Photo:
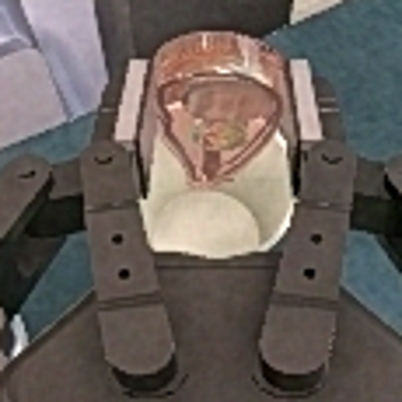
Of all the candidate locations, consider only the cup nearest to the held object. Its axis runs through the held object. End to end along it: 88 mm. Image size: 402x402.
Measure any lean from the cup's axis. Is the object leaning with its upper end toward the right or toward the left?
Its upper end is leaning toward the right.

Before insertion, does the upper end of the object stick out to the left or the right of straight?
right

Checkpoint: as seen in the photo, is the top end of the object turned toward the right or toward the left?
right

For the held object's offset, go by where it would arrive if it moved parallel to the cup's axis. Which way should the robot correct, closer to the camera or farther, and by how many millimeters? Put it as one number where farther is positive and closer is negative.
+5 mm

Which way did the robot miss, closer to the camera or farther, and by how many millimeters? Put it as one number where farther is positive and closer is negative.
-5 mm
